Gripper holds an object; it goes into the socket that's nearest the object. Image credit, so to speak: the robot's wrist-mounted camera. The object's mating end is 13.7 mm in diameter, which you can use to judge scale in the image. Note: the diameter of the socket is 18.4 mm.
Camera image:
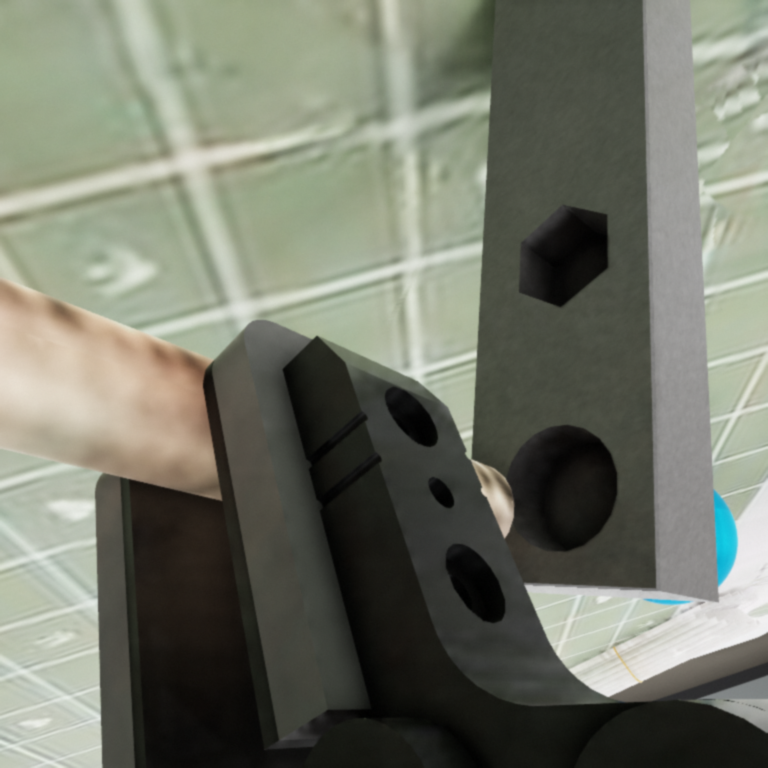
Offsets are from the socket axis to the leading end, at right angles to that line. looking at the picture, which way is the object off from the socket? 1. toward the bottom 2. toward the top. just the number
1

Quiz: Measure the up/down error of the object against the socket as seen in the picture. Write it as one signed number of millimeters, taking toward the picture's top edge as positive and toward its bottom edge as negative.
-6.8 mm

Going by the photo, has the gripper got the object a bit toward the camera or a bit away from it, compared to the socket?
A bit away from the camera, 8.1 mm.

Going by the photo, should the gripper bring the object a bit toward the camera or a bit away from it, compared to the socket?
A bit toward the camera, 8.1 mm.

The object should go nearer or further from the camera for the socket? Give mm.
Nearer, 8.1 mm.

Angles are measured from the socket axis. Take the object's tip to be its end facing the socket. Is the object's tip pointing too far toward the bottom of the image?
Yes

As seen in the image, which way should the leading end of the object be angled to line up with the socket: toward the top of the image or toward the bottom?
top
